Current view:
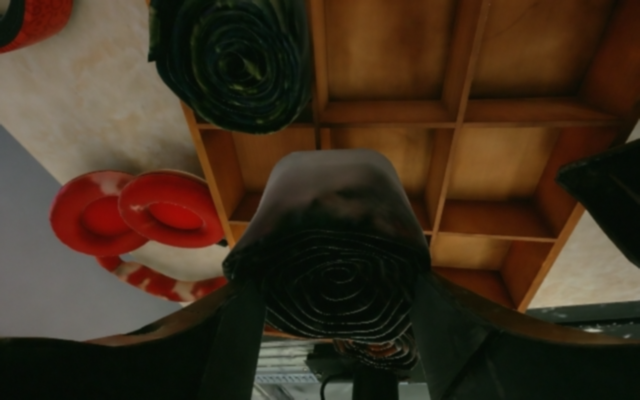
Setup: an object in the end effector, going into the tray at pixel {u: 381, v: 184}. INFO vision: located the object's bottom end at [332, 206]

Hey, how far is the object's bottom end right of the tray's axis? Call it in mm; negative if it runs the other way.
-30.9

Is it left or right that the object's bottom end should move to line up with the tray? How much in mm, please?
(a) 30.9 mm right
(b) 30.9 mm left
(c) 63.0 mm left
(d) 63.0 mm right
a
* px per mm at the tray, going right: 1.5
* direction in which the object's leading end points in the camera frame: [0.03, -0.56, 0.83]
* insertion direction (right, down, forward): [0.15, -0.57, 0.81]
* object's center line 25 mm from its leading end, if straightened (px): [327, 231]
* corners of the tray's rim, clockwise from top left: [319, 128], [455, 126], [432, 231], [326, 226]

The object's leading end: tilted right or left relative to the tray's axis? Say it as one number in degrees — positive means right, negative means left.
-7.2
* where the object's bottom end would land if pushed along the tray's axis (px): [336, 187]

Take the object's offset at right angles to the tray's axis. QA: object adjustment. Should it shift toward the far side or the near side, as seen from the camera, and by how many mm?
Near side, 5.4 mm

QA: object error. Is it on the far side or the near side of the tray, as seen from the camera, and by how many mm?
Far side, 5.4 mm
